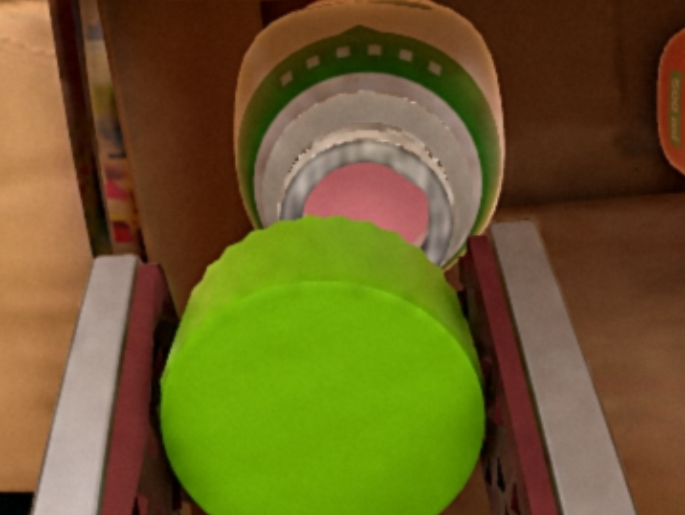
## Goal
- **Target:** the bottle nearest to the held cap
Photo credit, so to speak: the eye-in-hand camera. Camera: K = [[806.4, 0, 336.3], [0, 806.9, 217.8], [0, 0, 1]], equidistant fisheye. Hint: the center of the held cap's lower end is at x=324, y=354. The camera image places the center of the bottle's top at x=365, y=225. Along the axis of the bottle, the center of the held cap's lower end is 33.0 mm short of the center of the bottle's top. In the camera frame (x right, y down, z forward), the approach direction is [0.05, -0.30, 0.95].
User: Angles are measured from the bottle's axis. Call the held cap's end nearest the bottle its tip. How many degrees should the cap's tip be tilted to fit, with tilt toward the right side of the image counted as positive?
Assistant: 3.1°
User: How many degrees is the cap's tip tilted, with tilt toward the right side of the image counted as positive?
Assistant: -3.1°
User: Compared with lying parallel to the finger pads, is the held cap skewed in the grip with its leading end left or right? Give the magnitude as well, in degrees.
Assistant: right, 0.6°
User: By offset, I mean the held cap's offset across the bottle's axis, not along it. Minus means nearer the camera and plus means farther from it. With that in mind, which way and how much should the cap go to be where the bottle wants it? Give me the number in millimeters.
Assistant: -4.5 mm
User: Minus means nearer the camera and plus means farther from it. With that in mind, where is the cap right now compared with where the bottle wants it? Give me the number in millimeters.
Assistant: +4.5 mm
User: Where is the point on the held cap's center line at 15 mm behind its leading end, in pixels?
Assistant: x=322, y=426
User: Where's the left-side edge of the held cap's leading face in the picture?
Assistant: x=179, y=341
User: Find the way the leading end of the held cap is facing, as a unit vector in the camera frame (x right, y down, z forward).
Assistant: [-0.01, -0.29, 0.96]
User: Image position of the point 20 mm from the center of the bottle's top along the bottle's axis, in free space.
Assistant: x=363, y=275
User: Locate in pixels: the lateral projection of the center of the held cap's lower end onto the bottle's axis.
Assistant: x=361, y=319
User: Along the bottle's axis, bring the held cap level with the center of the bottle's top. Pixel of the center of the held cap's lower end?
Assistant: x=338, y=252
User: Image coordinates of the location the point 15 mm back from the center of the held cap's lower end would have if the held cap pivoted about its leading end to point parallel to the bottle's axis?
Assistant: x=313, y=427
